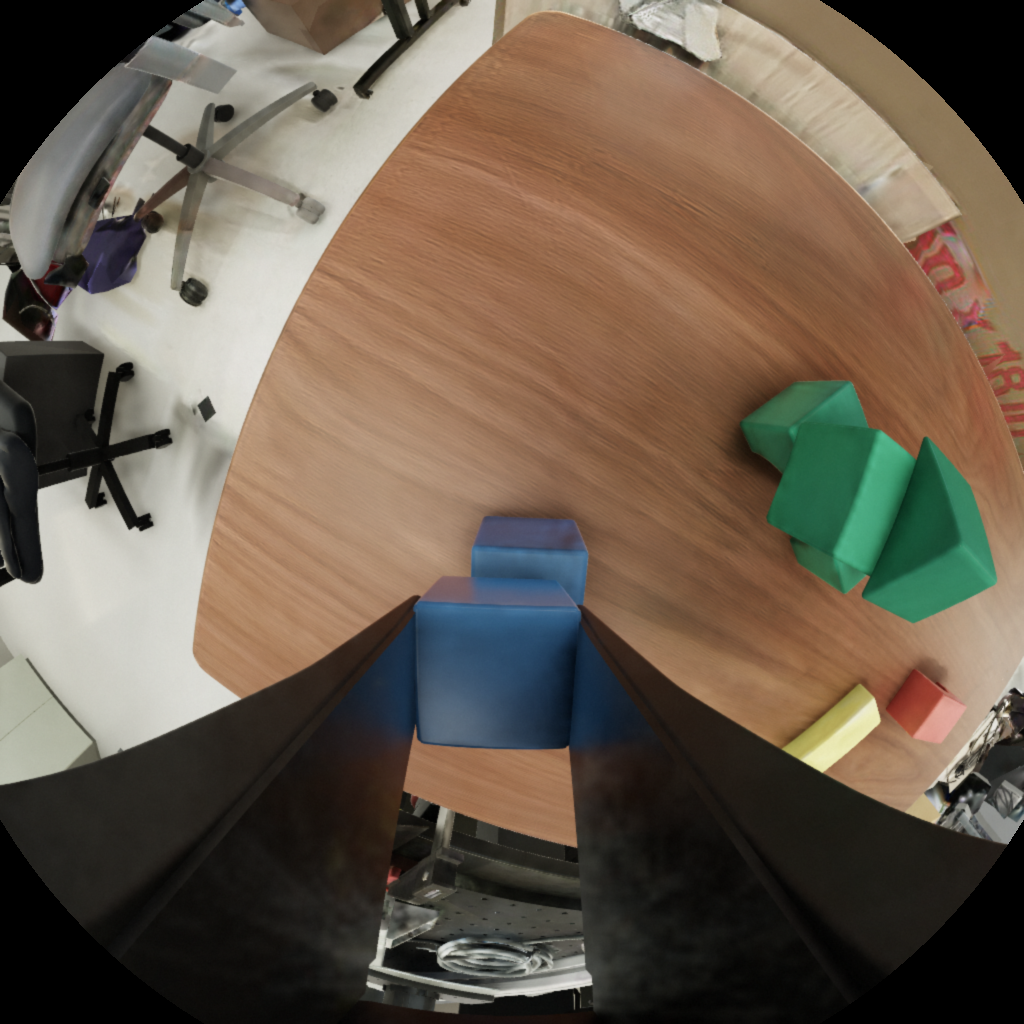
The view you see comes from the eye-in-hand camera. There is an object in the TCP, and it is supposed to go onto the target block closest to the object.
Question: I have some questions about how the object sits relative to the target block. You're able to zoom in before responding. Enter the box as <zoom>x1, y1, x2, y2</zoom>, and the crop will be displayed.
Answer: <zoom>260, 350, 710, 800</zoom>
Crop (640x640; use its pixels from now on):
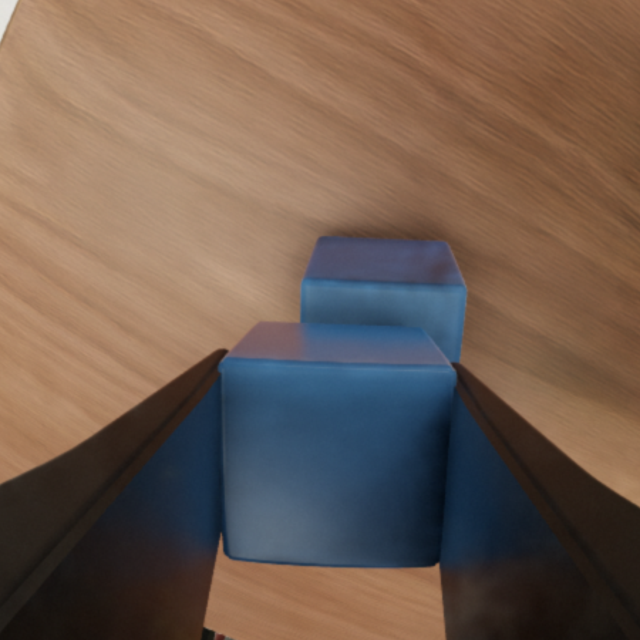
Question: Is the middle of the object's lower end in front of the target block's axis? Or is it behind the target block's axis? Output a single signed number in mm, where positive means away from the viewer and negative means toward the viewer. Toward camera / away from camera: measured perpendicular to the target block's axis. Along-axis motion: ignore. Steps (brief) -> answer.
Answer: Leading end at [337, 405], target block at [375, 433]
Gap along the axis ≈ 6.4 mm
Pushed straight on, it lands at [339, 386]
Its miss has a component of 44.8 px toward the viewer
Scale that way ≈ 4.55 px/mm
Offset = 44.8 / 4.55 = 9.8 mm
Answer: -9.8
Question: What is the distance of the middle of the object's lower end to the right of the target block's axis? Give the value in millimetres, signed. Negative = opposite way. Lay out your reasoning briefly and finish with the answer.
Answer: Leading end at [337, 405], target block at [375, 433]
Gap along the axis ≈ 6.4 mm
Pushed straight on, it lands at [339, 386]
Its miss has a component of 38.9 px to the left
Scale that way ≈ 5.47 px/mm
Offset = 38.9 / 5.47 = 7.1 mm
Answer: -7.1
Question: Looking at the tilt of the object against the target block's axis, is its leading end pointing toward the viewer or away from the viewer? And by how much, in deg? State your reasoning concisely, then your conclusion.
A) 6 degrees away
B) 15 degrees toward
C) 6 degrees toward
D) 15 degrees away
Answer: If it were straight, the object would be seen about 32° from end-on
It's seen about 17° from end-on
Its tail end leans 32 - 17 = 15° toward the viewer, so its leading end points away from the viewer
Answer: D
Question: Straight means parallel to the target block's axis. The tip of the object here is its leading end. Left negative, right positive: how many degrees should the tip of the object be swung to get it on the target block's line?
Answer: 2°
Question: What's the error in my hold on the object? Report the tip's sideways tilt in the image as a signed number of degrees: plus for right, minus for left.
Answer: -2°
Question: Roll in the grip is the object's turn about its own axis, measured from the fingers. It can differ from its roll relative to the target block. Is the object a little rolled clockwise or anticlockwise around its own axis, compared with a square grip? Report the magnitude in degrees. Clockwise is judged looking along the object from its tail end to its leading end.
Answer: Anticlockwise, 1 degree
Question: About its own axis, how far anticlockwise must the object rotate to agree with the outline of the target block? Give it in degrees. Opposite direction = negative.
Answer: 0
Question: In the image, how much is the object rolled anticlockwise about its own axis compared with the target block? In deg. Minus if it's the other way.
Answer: 0
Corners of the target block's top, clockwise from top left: [298, 279], [469, 286], [434, 546], [300, 541]
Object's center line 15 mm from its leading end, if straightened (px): [330, 457]
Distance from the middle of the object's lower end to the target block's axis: 12.1 mm
